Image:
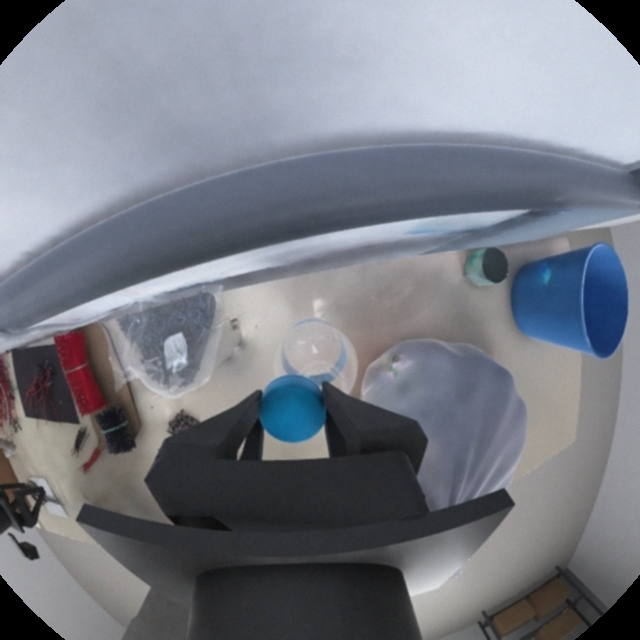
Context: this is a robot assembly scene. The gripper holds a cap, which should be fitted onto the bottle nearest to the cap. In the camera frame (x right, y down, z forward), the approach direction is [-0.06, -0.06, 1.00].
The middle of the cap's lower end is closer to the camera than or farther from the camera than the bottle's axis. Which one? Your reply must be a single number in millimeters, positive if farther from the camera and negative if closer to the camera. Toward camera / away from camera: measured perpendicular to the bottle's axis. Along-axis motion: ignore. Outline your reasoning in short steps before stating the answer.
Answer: Leading end at (292, 403), bottle at (321, 394)
Gap along the axis ≈ 3.7 mm
Pushed straight on, it lands at (293, 401)
Its miss has a component of 5.8 px farther from the camera
Scale that way ≈ 1.77 px/mm
Offset = 5.8 / 1.77 = 3.3 mm
So: 3.3
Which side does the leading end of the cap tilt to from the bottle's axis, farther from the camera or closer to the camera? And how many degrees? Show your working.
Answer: Leading end at (292, 403)
10 mm back along its center line: (292, 412)
If it were straight, that would be at (292, 410)
The difference has a component of 1.9 px farther from the camera
At about 1.89 px/mm, that's 1.9 / 1.89 = 1.0 mm
Its tail end leans asin(1.0 / 10) = 6° that way, so its leading end points closer to the camera
So: 6° closer
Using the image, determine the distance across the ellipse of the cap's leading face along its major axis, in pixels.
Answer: 63
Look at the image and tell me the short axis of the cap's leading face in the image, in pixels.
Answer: 56
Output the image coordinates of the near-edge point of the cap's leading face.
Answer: (291, 374)
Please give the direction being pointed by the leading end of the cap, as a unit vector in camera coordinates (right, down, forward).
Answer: [-0.06, -0.16, 0.99]
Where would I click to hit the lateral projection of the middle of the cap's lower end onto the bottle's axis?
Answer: (321, 396)
